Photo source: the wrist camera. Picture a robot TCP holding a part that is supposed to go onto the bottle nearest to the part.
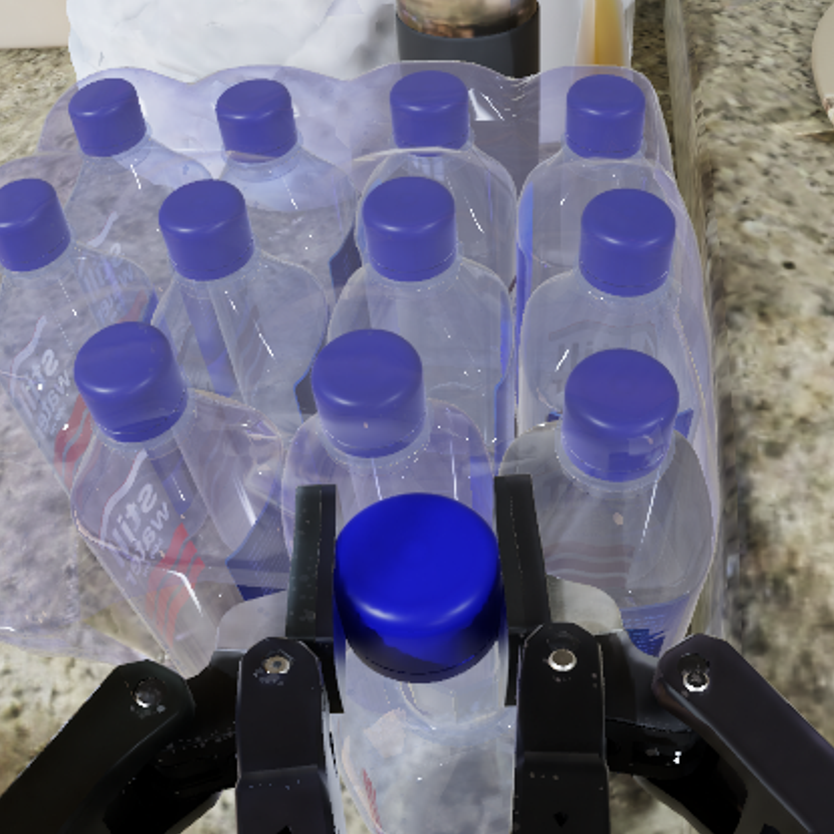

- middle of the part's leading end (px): [422, 613]
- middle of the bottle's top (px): [456, 641]
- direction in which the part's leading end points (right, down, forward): [0.06, 0.80, 0.60]
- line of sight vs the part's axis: 30.8°
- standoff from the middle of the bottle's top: 15.5 mm
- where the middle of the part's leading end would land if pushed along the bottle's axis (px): [428, 646]
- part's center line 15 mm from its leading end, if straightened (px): [416, 576]
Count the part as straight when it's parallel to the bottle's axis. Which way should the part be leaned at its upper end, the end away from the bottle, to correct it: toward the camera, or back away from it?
Toward the camera
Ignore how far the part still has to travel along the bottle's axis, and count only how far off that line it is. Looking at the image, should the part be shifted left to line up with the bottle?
No
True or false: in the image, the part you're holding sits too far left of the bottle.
True
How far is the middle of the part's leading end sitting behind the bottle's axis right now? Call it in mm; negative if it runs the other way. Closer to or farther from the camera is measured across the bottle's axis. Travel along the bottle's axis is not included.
-0.3
